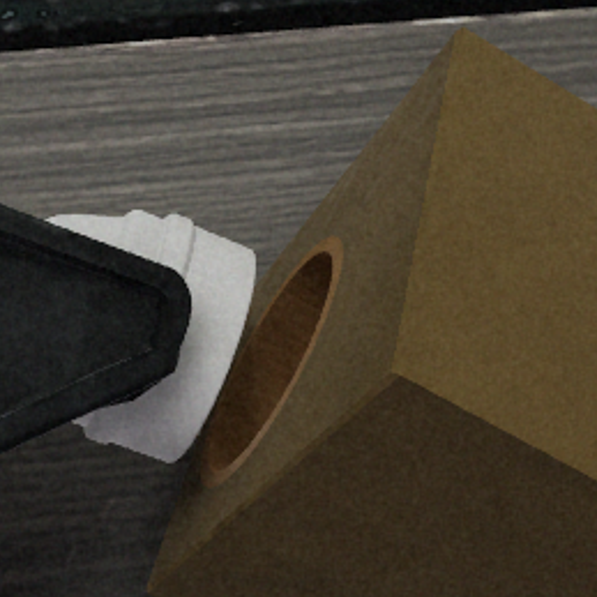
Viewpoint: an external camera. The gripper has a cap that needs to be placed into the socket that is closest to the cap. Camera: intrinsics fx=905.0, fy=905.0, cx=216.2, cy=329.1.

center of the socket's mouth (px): [267, 359]
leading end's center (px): [209, 355]
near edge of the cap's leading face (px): [230, 367]
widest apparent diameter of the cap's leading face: 229 px
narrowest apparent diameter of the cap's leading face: 43 px
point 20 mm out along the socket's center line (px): [149, 297]
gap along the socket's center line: 8.3 mm
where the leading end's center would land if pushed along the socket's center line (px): [257, 380]
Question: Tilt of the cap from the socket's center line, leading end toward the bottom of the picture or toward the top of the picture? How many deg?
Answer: up, 6 degrees
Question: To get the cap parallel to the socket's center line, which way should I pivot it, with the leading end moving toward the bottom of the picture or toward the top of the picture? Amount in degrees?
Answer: down, 6 degrees
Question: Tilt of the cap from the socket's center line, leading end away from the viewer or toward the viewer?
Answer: away
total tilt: 7 degrees
